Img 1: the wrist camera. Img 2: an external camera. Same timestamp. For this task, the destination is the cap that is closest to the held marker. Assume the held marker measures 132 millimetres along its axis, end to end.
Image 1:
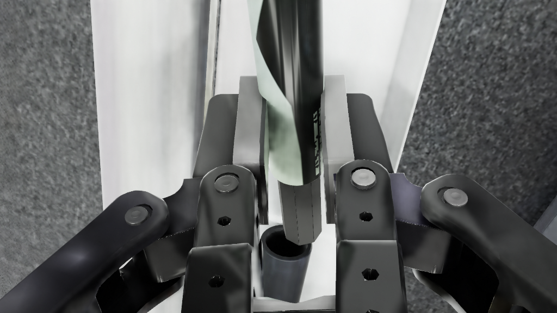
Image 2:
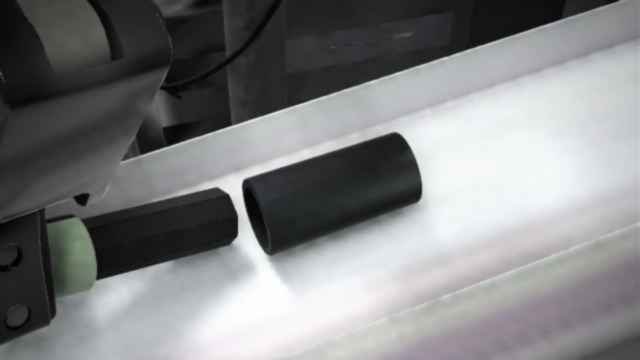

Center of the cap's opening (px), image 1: (286, 241)
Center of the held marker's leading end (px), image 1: (302, 228)
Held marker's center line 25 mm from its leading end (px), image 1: (299, 186)
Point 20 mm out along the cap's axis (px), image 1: (294, 198)
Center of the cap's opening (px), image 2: (256, 217)
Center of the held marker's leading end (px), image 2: (223, 216)
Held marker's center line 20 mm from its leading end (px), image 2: (147, 235)
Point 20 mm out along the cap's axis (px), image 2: (174, 245)
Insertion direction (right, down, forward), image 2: [0.92, -0.31, 0.25]
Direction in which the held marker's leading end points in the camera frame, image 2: [0.81, -0.20, 0.55]
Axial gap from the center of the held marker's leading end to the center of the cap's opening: 6.5 mm
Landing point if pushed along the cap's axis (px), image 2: (249, 207)
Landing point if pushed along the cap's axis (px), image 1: (299, 242)
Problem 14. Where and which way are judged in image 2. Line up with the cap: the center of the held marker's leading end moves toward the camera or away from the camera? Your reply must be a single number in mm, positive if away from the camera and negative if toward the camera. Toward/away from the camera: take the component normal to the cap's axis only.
-3.8
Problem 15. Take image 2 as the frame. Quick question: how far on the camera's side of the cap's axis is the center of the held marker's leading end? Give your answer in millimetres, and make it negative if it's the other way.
-3.8
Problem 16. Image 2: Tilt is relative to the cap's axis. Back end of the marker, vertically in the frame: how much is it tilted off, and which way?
4°, up
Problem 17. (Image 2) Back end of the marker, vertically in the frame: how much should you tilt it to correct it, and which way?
4°, down
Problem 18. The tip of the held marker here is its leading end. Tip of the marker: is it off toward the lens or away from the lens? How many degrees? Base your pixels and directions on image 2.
Away from the lens, 19°
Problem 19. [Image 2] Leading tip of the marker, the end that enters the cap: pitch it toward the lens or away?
Toward the lens
